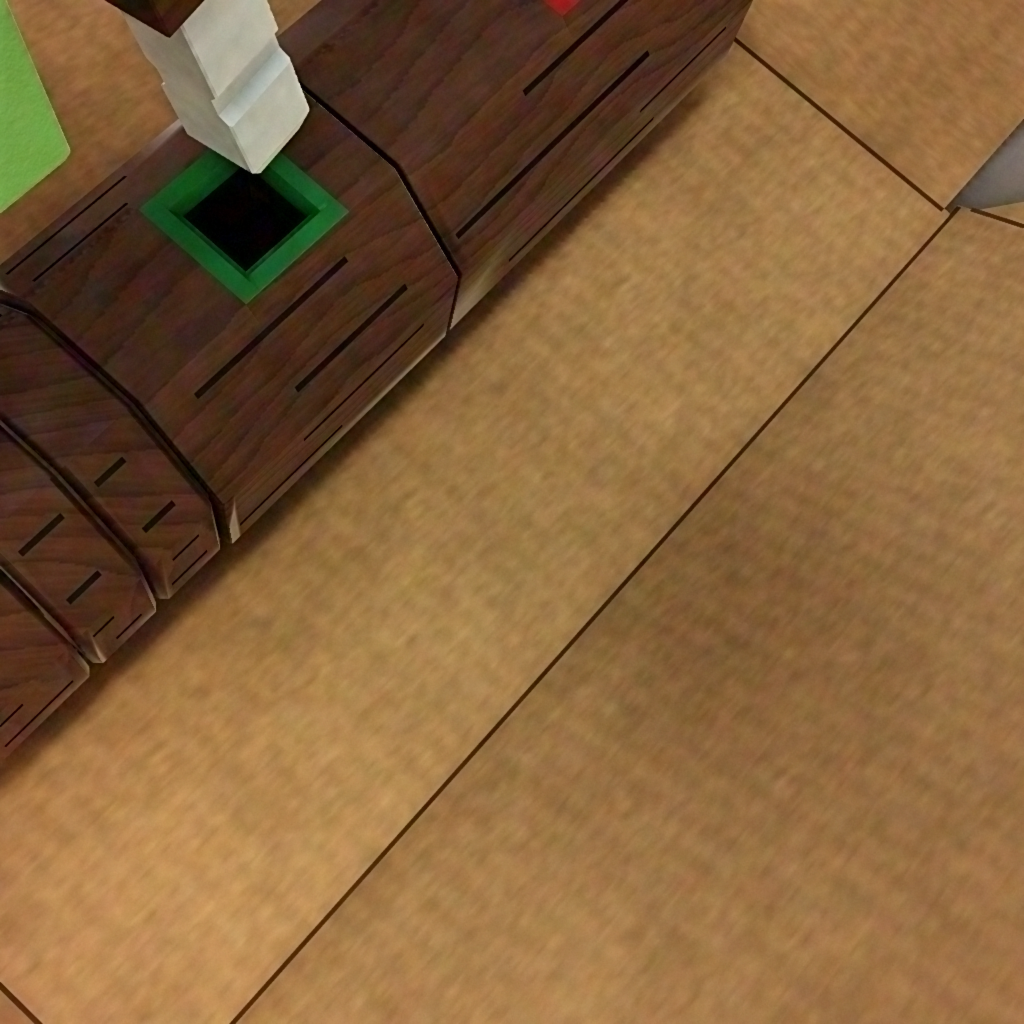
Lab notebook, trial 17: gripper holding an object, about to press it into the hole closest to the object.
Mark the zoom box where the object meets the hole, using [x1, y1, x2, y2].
[70, 0, 460, 390]
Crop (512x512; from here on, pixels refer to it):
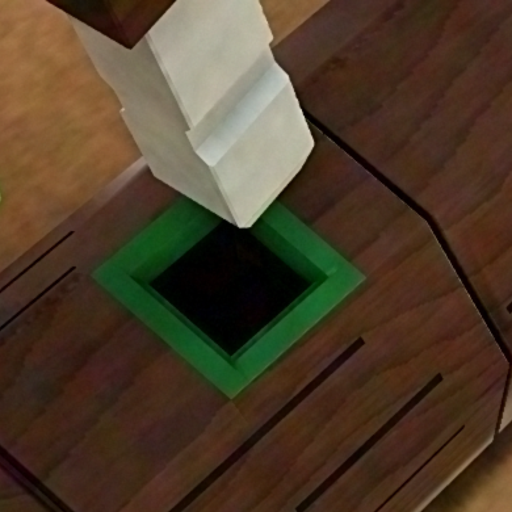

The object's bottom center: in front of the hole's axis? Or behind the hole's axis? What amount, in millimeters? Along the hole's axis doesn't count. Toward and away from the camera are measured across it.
3.3 mm behind

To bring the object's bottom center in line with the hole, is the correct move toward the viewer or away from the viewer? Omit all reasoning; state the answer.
toward

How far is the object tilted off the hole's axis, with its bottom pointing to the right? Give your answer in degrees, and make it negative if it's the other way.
13.9

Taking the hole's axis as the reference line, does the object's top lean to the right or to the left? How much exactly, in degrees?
13.9 deg left

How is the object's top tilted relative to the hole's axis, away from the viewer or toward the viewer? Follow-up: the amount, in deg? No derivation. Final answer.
3.7 deg away

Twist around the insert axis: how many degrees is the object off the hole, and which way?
4.7°, counterclockwise

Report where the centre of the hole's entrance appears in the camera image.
(229, 276)

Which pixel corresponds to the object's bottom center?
(243, 180)

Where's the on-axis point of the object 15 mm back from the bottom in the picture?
(199, 84)

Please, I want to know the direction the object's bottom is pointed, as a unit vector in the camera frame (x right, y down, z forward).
[0.10, 0.34, 0.94]

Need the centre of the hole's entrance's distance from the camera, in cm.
19.9 cm

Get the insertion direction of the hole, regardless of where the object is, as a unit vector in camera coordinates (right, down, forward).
[-0.15, 0.31, 0.94]

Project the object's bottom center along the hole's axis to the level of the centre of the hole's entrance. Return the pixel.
(247, 249)
